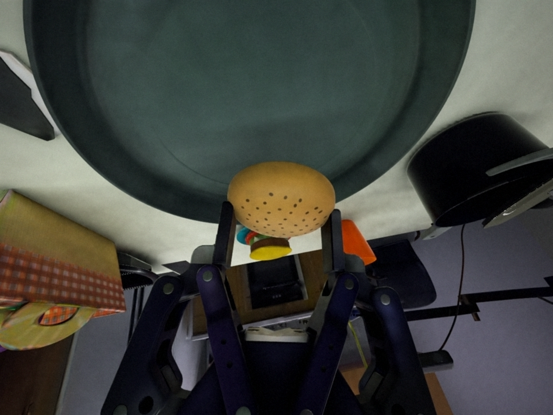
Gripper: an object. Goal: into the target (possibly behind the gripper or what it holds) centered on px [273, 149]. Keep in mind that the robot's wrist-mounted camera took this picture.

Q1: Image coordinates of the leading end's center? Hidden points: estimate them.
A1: (281, 197)
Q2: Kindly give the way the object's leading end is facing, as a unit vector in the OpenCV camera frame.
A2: [0.08, -0.83, 0.56]
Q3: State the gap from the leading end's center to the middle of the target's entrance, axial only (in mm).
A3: 41.6
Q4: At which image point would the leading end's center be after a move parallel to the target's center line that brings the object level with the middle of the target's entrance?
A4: (270, 151)
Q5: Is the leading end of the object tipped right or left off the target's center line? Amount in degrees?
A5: 14 degrees right
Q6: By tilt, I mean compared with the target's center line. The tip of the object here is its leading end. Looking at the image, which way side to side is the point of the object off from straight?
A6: Right
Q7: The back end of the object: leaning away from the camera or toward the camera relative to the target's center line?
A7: toward
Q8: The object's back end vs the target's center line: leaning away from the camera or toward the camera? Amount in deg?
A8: 6 degrees toward
